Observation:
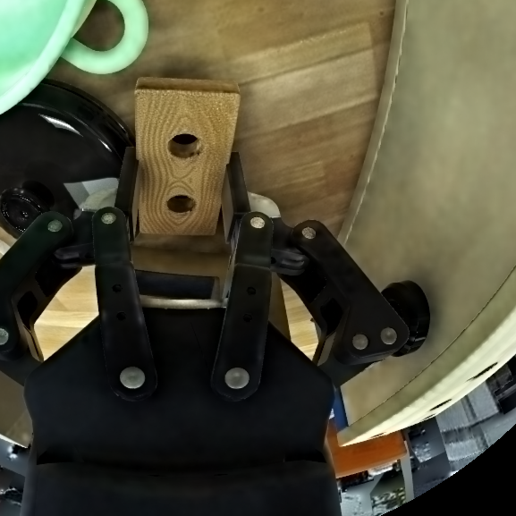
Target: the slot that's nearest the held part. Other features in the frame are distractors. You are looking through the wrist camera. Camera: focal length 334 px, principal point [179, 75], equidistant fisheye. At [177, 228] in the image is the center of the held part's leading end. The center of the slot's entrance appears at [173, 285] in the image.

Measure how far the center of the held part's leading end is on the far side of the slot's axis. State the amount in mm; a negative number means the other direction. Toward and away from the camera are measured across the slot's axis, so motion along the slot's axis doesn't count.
17.5

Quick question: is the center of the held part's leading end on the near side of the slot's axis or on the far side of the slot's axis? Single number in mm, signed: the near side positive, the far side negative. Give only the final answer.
-17.5

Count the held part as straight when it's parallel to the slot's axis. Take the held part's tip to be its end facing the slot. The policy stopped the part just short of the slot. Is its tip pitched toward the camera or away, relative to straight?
Its tip is pitched away from the camera.

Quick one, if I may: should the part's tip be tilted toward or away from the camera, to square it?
Toward

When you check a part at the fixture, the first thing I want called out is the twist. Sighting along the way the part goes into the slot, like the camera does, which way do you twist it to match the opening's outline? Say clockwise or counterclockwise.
clockwise
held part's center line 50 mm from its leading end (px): [182, 161]
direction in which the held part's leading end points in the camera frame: [-0.05, 0.89, 0.45]
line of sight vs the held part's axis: 37 deg
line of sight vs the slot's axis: 37 deg
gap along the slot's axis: 30.4 mm
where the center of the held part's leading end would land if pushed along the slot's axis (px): [175, 263]
